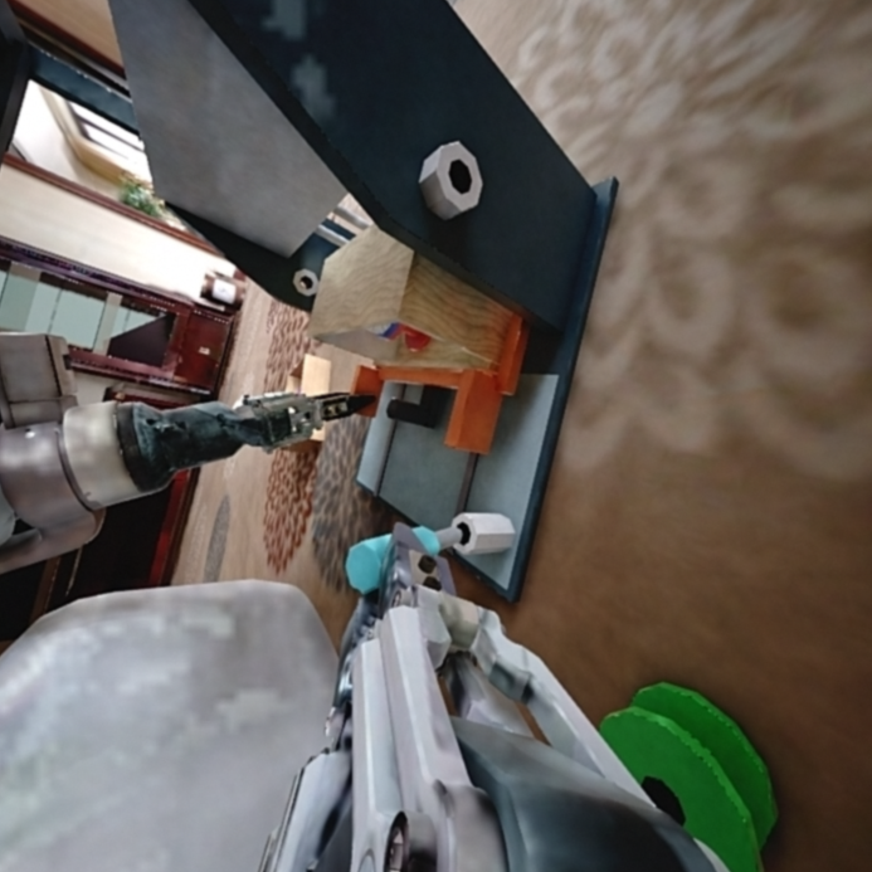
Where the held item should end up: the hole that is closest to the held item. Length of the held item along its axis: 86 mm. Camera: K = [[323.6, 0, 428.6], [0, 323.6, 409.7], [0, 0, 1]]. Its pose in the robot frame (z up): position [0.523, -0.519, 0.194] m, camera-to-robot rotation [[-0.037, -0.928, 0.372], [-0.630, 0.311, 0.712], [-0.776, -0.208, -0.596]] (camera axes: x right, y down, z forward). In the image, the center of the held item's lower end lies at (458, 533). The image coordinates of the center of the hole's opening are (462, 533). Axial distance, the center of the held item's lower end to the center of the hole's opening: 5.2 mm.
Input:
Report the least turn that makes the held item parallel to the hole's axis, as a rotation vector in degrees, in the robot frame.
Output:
[-20, 8, 0]
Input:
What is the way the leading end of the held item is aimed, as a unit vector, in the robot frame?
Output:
[0.13, 0.35, -0.93]
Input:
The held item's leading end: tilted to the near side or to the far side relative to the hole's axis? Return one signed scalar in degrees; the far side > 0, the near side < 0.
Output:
20.6
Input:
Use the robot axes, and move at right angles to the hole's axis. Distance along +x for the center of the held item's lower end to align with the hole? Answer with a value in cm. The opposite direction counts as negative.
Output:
0.02
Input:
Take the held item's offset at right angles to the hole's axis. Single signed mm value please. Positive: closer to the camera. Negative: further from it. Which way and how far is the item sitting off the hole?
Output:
1.7
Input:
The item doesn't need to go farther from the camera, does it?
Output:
Yes, it does.
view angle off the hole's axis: 45.3°
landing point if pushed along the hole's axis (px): (464, 533)
